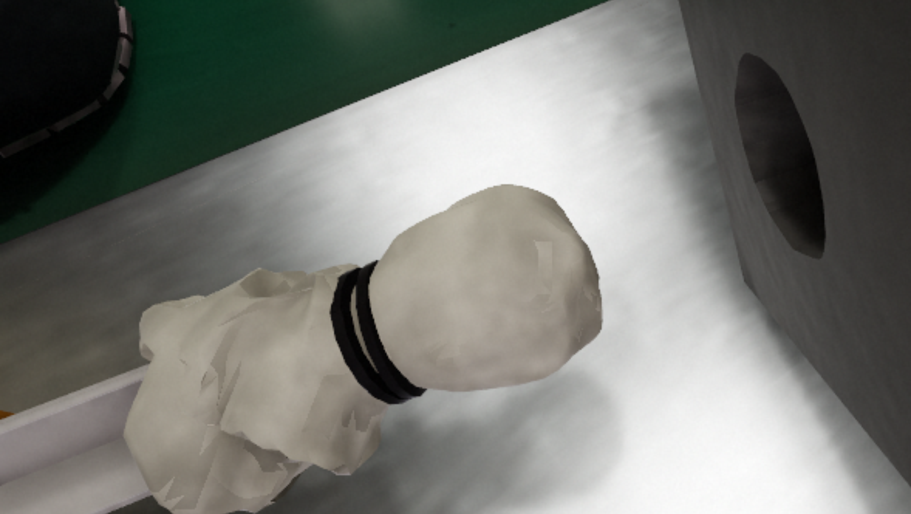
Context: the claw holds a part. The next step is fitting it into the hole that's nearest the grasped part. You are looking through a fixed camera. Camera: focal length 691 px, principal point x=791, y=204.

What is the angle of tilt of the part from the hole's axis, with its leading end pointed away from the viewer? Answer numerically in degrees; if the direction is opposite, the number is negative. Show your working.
If it were straight, the part would be seen about 89° from end-on
It's seen about 96° from end-on
Its tail end leans 96 - 89 = 7° away from the viewer, so its leading end points toward the viewer
Answer: -7
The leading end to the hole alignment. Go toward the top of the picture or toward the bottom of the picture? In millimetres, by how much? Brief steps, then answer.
Leading end at x=591, y=257, hole at x=776, y=160
Gap along the axis ≈ 23.4 mm
Pushed straight in, it lands at x=796, y=187
Its miss has a component of 31.8 px toward the bottom of the picture
Scale that way ≈ 8.7 px/mm
Offset = 31.8 / 8.7 = 3.7 mm
Answer: 3.7 mm up
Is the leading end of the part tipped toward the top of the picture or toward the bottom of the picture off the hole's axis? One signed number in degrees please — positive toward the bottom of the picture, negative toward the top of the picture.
-3
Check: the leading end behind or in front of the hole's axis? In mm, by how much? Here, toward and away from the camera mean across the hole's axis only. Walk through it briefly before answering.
Leading end at x=591, y=257, hole at x=776, y=160
Gap along the axis ≈ 23.4 mm
Pushed straight in, it lands at x=796, y=187
Its miss has a component of 9.9 px toward the viewer
Scale that way ≈ 2.7 px/mm
Offset = 9.9 / 2.7 = 3.7 mm
Answer: 3.7 mm in front
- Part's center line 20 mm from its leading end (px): x=392, y=335
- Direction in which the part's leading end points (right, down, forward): [0.91, -0.37, 0.19]
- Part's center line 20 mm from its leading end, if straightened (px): x=380, y=329
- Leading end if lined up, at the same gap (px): x=579, y=224
